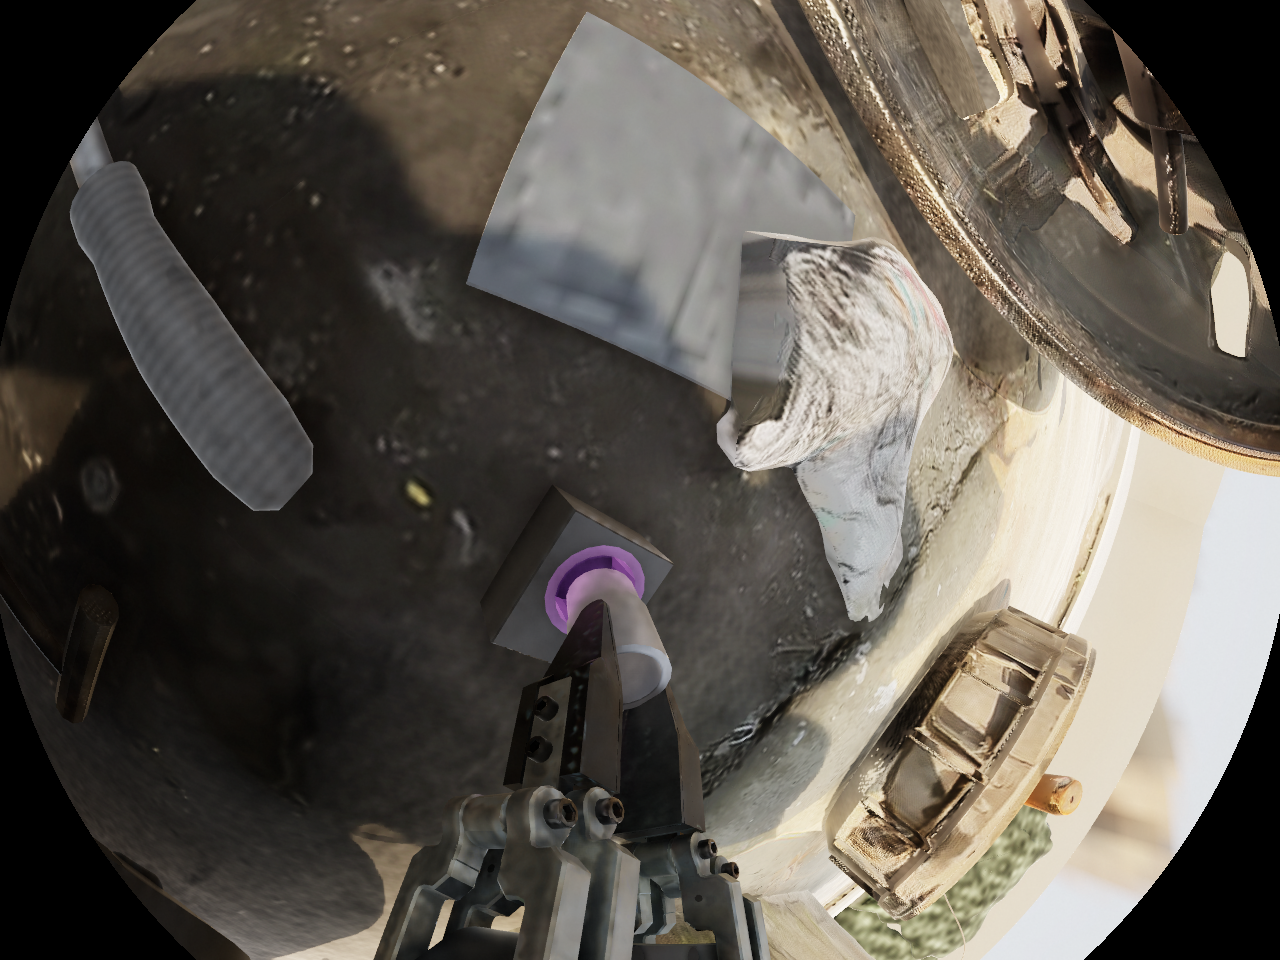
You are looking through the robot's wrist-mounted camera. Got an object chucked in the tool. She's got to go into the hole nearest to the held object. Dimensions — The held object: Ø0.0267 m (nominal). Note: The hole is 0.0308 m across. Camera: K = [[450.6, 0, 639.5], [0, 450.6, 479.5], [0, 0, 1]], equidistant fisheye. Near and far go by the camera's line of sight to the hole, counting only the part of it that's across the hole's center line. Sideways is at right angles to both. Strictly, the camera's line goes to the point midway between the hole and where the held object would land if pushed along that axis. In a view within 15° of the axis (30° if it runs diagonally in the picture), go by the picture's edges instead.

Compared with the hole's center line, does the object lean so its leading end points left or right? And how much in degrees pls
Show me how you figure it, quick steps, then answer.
Leading end at (600, 597)
30 mm back along its center line: (617, 655)
If it were straight, that would be at (637, 646)
The difference has a component of 21.5 px left
At about 3.39 px/mm, that's 21.5 / 3.39 = 6.3 mm
Its tail end leans asin(6.3 / 30) = 12° that way, so its leading end points right
Final answer: 12° right
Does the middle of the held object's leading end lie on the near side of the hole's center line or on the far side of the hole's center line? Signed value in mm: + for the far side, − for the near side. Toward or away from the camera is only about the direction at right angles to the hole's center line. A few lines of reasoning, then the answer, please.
Leading end at (600, 597), hole at (596, 594)
Gap along the axis ≈ 6.9 mm
Pushed straight in, it lands at (593, 587)
Its miss has a component of 6.6 px to the near side
Scale that way ≈ 2.23 px/mm
Offset = 6.6 / 2.23 = 3.0 mm
Final answer: -3.0
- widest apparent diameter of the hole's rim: 85 px
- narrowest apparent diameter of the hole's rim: 68 px
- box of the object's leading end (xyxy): [566, 568, 634, 623]
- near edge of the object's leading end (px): (583, 573)
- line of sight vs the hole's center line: 37°
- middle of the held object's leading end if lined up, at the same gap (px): (603, 603)
